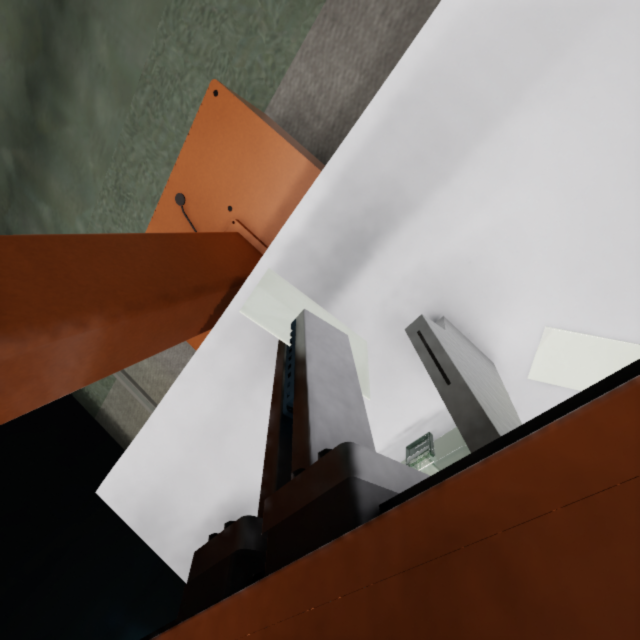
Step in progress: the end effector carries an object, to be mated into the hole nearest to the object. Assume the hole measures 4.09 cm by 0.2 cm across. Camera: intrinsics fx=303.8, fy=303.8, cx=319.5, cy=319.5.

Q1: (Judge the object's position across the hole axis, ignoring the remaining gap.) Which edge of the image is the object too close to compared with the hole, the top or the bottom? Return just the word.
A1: bottom

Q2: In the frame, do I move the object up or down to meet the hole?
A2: up

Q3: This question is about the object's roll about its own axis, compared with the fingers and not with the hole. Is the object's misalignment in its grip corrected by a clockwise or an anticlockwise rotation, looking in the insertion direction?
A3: Anticlockwise

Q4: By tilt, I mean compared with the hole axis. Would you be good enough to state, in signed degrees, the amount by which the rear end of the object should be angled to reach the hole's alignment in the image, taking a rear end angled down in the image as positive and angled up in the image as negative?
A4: +8°

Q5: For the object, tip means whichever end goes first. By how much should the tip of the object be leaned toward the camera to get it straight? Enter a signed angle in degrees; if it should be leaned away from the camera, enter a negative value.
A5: -14°

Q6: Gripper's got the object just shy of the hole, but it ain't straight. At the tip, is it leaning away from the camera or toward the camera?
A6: Toward

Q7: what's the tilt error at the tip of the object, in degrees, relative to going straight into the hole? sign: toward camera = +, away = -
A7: +14°

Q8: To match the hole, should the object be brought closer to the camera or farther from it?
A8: Farther

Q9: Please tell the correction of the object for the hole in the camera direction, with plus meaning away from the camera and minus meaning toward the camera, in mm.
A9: +8 mm

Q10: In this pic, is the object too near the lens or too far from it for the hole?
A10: Too near

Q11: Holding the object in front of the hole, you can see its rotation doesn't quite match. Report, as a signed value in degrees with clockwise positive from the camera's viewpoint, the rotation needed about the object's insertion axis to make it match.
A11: -3 degrees

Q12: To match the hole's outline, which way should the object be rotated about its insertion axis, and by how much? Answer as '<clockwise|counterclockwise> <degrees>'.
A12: counterclockwise 3
